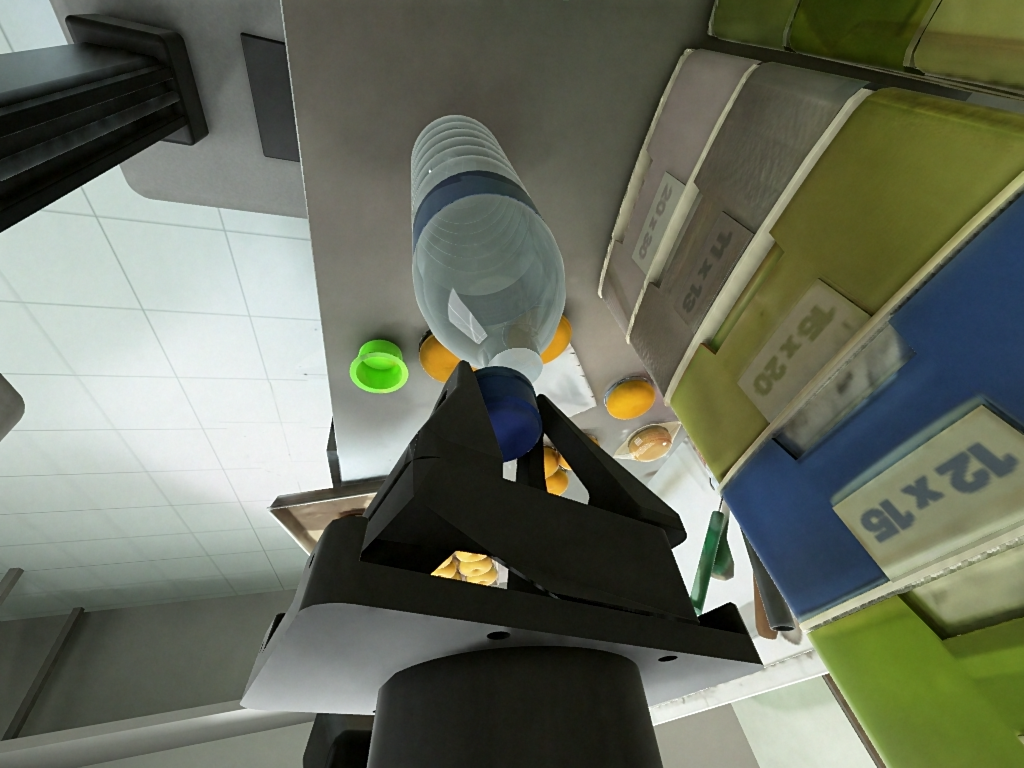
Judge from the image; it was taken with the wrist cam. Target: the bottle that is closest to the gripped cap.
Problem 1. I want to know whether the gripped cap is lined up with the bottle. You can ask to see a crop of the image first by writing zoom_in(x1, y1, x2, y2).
zoom_in(390, 310, 580, 500)
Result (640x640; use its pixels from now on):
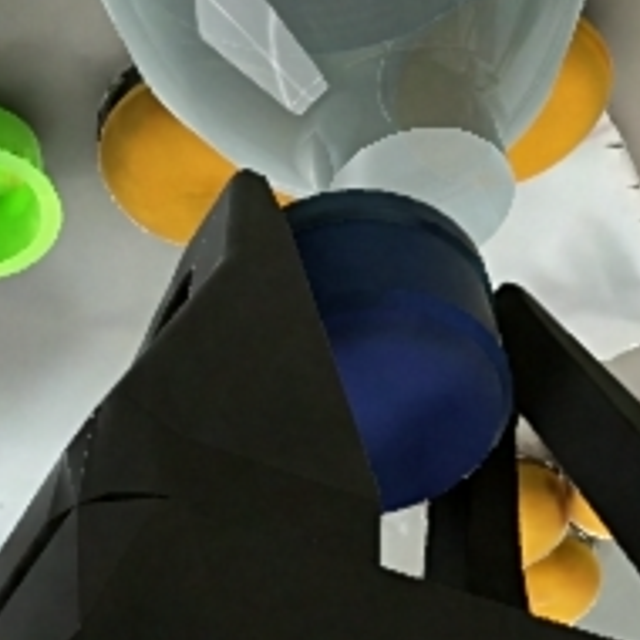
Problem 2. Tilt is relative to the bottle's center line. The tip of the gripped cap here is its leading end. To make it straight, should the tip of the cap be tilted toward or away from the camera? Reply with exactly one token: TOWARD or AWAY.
TOWARD
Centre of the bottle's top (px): (419, 203)
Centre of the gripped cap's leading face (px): (349, 311)
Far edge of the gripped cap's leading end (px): (377, 415)
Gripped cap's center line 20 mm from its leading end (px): (368, 419)
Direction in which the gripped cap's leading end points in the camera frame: [-0.14, -0.56, 0.82]
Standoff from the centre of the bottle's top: 1.7 cm
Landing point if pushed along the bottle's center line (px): (330, 219)
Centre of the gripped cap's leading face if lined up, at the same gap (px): (444, 293)
